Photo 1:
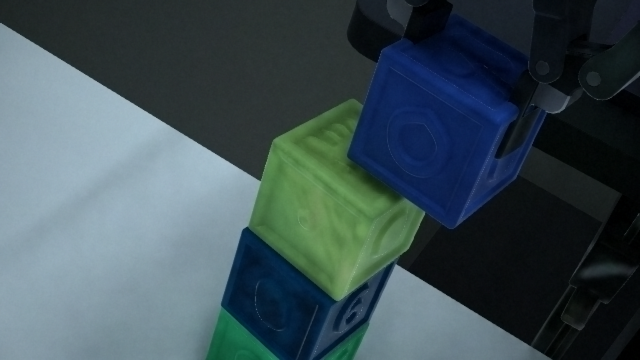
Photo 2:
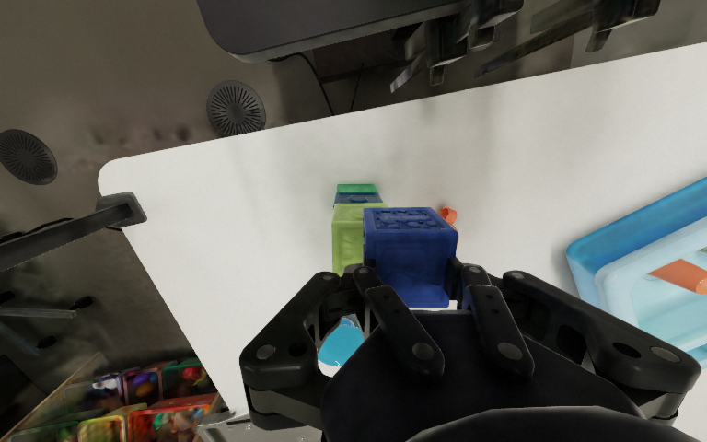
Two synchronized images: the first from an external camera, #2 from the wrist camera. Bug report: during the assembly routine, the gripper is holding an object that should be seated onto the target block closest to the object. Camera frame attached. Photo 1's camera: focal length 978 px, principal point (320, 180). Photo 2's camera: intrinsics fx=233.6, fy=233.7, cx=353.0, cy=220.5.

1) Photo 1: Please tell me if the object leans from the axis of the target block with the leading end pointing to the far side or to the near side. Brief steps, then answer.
If it were straight, the object would be seen about 53° from end-on
It's seen about 55° from end-on
Its back end leans 55 - 53 = 2° to the far side, so its leading end points to the near side
Answer: Near side
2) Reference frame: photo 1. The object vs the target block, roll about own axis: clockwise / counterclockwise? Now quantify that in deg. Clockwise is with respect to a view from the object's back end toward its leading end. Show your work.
Across its leading end, its midline runs from (380, 135) to (485, 205)
Matched to the target block, that would run from (381, 134) to (484, 205)
So it's rolled about 1° counterclockwise
Answer: Counterclockwise, 1°
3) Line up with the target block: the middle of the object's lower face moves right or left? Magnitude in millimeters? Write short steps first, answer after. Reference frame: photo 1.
Leading end at (431, 169), target block at (362, 151)
Gap along the axis ≈ 3.4 mm
Pushed straight on, it lands at (429, 175)
Its miss has a component of 70.7 px right
Scale that way ≈ 2.41 px/mm
Offset = 70.7 / 2.41 = 29.3 mm
Answer: Left, 29.3 mm
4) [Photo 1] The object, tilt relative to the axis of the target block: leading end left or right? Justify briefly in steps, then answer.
Leading end at (431, 169)
50 mm back along its center line: (471, 70)
If it were straight, that would be at (474, 74)
The difference has a component of 3.7 px left
At about 2.63 px/mm, that's 3.7 / 2.63 = 1.4 mm
Its back end leans asin(1.4 / 50) = 2° that way, so its leading end points right
Answer: Right
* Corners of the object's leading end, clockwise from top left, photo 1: (343, 157), (415, 114), (516, 180), (450, 232)
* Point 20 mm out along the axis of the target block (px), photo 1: (376, 114)
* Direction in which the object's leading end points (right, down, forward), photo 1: [-0.24, 0.75, 0.61]
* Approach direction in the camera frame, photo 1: [-0.25, 0.72, 0.65]
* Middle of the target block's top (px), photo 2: (363, 251)
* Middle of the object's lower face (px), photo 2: (395, 237)
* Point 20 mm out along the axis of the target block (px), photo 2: (365, 263)
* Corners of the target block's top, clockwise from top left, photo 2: (330, 222), (397, 221), (393, 276), (333, 277)
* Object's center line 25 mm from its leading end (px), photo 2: (401, 251)
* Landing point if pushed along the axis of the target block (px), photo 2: (395, 236)
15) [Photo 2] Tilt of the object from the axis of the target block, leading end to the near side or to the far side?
Far side
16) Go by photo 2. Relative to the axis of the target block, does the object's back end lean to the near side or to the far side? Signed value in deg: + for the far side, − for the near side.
-2
